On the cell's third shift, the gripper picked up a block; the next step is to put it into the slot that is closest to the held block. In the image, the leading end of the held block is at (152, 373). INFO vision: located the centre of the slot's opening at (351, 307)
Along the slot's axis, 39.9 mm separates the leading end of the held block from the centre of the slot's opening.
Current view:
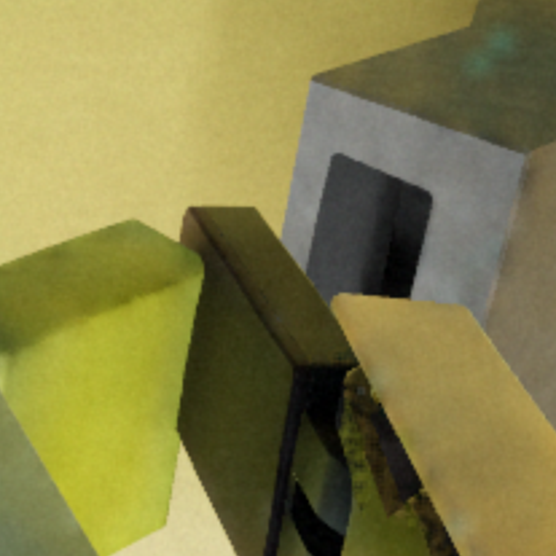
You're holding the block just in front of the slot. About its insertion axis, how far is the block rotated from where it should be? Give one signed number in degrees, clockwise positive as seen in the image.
+2°
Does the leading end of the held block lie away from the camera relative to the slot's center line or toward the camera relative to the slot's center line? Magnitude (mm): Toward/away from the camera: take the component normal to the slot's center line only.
6.2 mm toward
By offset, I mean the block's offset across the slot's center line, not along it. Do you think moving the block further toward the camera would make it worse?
Yes
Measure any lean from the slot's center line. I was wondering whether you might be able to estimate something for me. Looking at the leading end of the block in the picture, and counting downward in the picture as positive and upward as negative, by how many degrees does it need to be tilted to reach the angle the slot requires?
+2°
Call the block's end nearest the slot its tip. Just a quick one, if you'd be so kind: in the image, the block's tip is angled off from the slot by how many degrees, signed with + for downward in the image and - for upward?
-2°
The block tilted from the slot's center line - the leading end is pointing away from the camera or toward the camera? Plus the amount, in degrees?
1 degree toward
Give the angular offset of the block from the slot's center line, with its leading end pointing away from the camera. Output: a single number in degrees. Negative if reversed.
-1
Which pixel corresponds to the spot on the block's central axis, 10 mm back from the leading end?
(84, 405)
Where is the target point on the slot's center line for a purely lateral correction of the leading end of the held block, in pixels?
(122, 408)
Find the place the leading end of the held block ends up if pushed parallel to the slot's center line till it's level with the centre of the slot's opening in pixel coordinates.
(384, 273)
